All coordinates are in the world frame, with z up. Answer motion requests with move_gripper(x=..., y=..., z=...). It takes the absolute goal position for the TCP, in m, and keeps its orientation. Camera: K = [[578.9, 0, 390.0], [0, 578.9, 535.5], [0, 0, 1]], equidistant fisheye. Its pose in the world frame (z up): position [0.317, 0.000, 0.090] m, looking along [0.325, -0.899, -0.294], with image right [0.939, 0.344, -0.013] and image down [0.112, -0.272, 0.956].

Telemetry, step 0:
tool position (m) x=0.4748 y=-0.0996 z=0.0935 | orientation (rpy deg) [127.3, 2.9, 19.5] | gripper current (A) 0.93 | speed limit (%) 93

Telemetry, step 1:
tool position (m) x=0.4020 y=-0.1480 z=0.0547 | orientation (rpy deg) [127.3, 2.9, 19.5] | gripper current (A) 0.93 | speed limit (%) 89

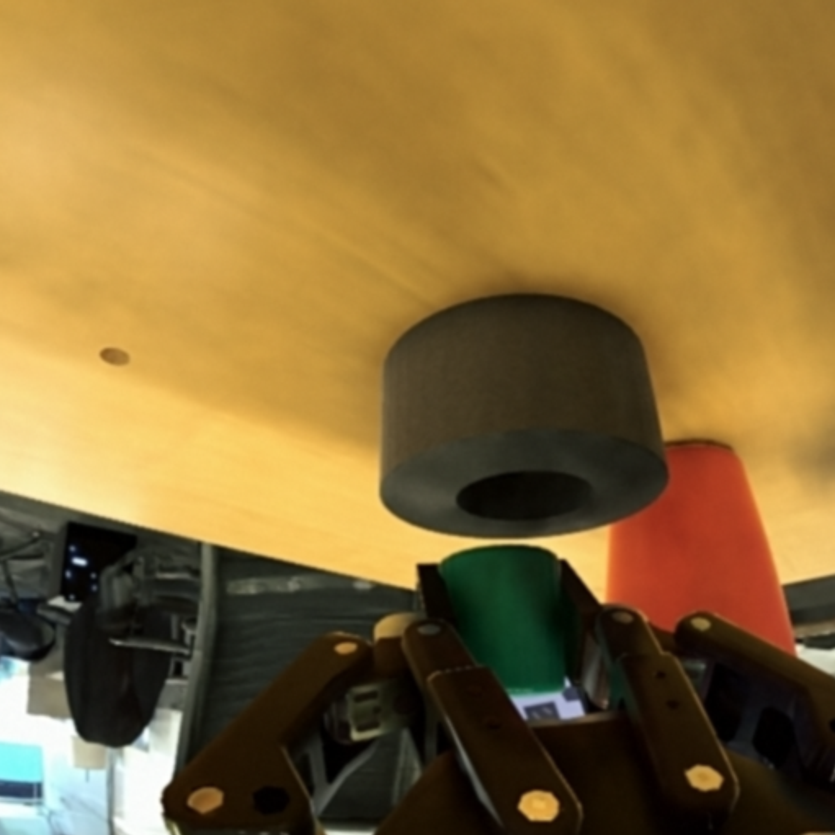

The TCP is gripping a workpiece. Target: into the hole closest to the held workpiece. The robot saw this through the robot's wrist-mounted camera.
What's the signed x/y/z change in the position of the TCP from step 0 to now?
x=-0.0728 y=-0.0484 z=-0.0388
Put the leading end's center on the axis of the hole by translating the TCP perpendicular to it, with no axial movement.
move_gripper(x=0.4017, y=-0.1319, z=0.0547)
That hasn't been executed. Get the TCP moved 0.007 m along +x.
move_gripper(x=0.4090, y=-0.1480, z=0.0547)
